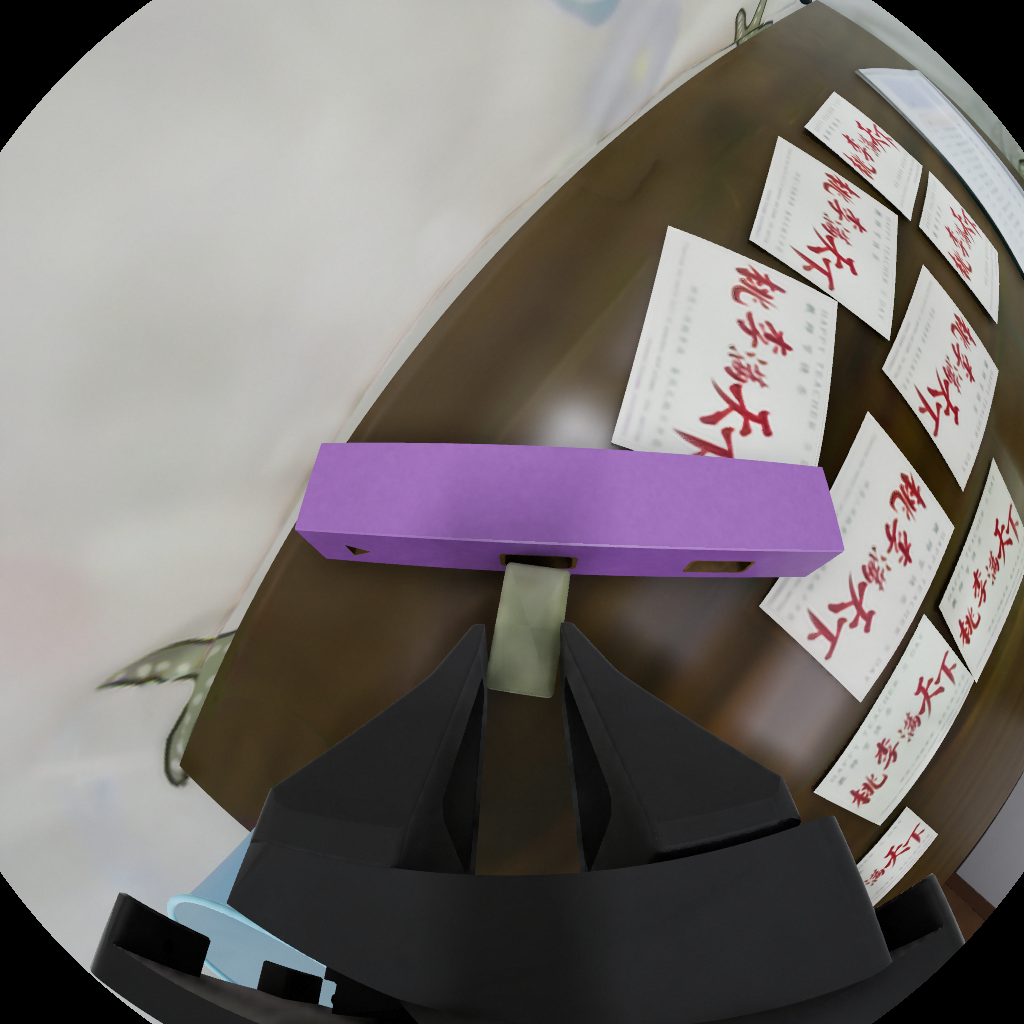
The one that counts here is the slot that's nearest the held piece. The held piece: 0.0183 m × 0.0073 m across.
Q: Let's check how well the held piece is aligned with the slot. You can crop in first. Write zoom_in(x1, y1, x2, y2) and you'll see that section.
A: zoom_in(440, 520, 680, 760)
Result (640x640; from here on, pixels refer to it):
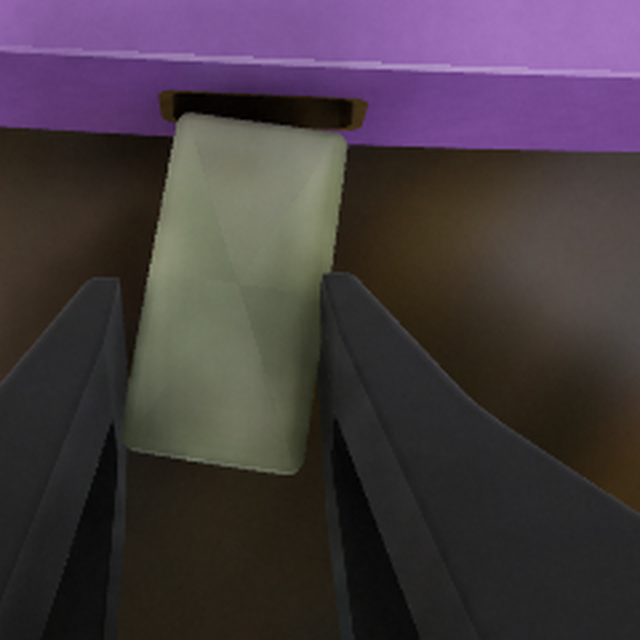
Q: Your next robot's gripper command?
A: Swing the held piece's rear end 6° to the right, pivoting on its leading end. Move the held piece 2.3 mm away from the viewer. Then guide it straight in.
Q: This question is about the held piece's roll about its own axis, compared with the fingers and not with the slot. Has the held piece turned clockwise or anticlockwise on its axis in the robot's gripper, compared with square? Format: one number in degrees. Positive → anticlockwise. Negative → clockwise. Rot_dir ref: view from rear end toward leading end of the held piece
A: 1
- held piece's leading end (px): (263, 130)
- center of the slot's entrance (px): (262, 111)
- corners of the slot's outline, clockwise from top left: (169, 91), (357, 100), (349, 129), (173, 121)
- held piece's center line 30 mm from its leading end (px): (219, 404)
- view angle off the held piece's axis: 70°
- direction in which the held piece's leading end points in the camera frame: [0.17, -0.87, 0.46]
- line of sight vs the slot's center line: 70°
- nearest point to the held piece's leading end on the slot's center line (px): (261, 137)
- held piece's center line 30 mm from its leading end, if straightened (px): (249, 407)
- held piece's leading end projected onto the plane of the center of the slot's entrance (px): (264, 104)
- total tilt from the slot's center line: 6°
